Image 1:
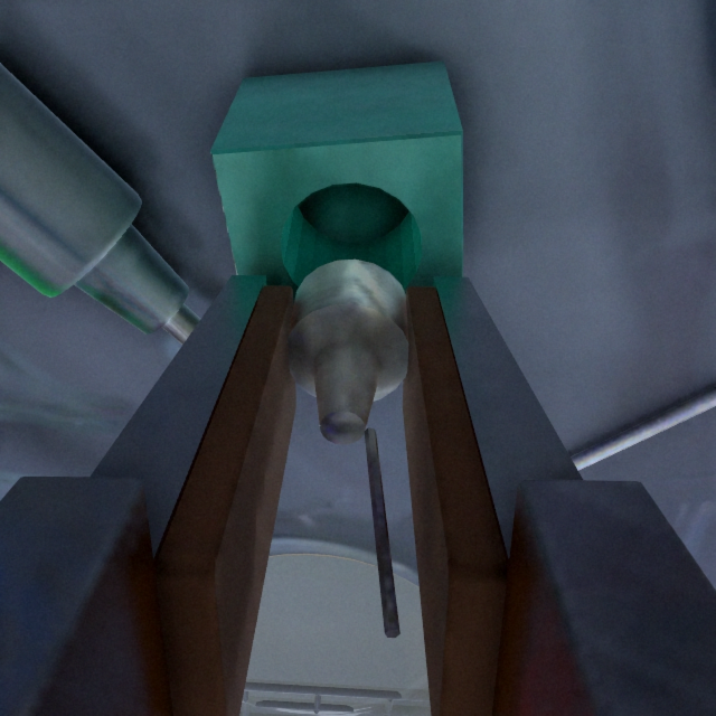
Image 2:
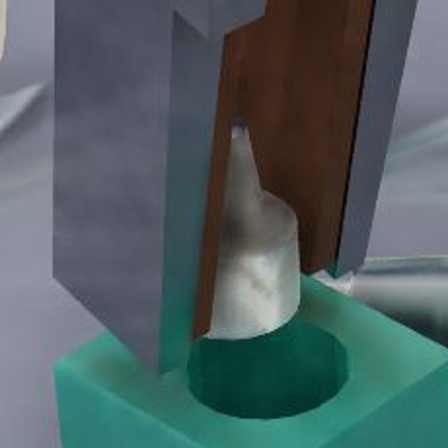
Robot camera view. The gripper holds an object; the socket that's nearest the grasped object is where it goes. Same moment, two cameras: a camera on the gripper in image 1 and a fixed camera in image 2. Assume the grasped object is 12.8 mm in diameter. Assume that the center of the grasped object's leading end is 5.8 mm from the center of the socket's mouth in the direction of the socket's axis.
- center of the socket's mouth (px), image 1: (351, 249)
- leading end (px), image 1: (351, 310)
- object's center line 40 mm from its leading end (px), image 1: (328, 623)
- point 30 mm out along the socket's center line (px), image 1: (343, 424)
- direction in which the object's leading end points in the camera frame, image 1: [0.03, -0.59, 0.80]
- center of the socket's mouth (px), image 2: (266, 367)
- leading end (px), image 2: (232, 300)
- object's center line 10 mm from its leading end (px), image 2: (228, 214)
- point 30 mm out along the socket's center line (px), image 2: (249, 106)
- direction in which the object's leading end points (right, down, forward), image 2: [0.01, 0.80, 0.61]
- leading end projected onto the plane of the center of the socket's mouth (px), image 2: (236, 348)
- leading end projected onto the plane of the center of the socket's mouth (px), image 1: (352, 283)
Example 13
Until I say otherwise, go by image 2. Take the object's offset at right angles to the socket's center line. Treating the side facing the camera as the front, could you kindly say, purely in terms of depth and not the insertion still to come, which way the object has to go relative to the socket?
Toward the front
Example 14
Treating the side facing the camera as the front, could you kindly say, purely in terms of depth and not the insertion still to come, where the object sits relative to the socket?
Behind it
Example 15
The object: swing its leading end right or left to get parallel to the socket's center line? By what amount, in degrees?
right, 1°
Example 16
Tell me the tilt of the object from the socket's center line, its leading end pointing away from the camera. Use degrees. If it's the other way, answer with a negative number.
0
